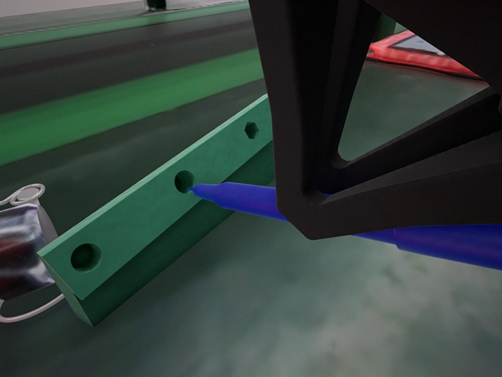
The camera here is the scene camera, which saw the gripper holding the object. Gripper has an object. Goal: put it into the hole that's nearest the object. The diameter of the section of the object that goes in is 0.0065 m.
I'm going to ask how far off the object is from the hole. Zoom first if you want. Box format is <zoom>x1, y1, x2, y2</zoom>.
<zoom>150, 130, 250, 230</zoom>
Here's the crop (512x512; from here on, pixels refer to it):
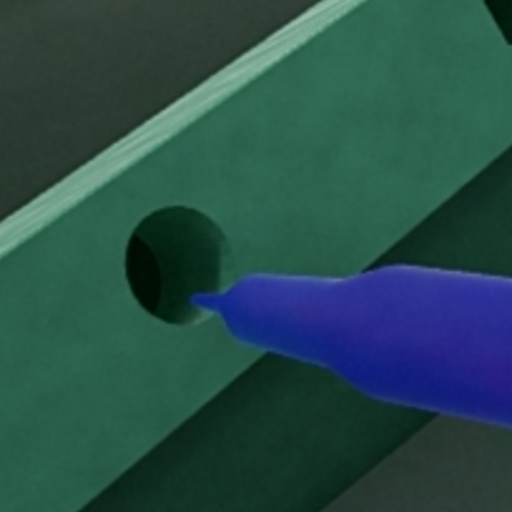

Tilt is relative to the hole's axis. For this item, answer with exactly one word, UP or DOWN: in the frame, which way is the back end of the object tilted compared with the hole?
DOWN

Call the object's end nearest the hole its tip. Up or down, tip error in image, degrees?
Up 11°

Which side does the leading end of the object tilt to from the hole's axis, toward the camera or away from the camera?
Toward

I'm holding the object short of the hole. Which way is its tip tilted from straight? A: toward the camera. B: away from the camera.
A
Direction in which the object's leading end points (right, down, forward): [-0.71, -0.09, 0.70]
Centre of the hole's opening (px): x=180, y=265
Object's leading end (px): x=193, y=299
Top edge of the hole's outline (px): x=167, y=206
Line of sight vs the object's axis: 34°
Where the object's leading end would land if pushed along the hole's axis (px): x=175, y=303
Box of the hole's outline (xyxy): [124, 205, 234, 325]
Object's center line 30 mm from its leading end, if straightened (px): x=384, y=263
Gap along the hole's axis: 3.6 mm

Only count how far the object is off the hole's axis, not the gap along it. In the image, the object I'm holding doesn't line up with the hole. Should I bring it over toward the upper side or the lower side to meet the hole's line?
upper

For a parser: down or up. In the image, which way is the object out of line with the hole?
down
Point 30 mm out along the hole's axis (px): x=363, y=224

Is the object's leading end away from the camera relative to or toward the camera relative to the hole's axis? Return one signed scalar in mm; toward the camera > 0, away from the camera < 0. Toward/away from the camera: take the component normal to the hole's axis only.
1.3
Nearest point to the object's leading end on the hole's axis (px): x=199, y=261
